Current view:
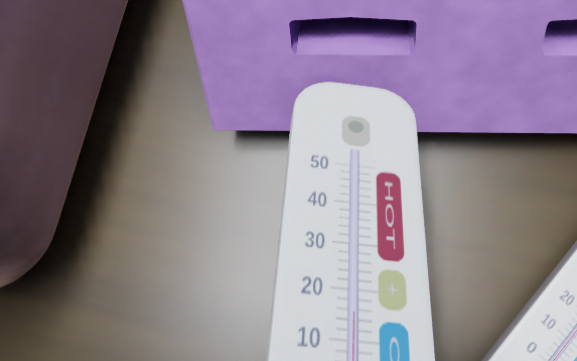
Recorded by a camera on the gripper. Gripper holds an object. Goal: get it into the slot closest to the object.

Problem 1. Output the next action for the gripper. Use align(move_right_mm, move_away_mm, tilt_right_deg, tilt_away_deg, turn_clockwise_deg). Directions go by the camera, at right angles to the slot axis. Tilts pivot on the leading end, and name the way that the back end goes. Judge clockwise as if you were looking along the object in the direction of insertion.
align(-0.6, -0.4, -1, 0, -10)
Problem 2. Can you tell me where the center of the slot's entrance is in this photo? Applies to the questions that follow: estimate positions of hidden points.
[352, 36]
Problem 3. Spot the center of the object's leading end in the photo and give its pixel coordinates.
[353, 94]
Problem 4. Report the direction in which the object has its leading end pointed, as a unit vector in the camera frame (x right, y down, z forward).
[0.02, -0.68, 0.73]
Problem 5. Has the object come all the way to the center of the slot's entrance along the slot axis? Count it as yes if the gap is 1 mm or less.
no
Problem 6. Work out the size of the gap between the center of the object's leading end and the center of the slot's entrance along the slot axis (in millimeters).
22.5
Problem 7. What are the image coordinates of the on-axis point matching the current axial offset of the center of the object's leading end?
[351, 93]
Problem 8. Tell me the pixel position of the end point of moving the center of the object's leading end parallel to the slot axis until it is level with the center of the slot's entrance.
[355, 37]
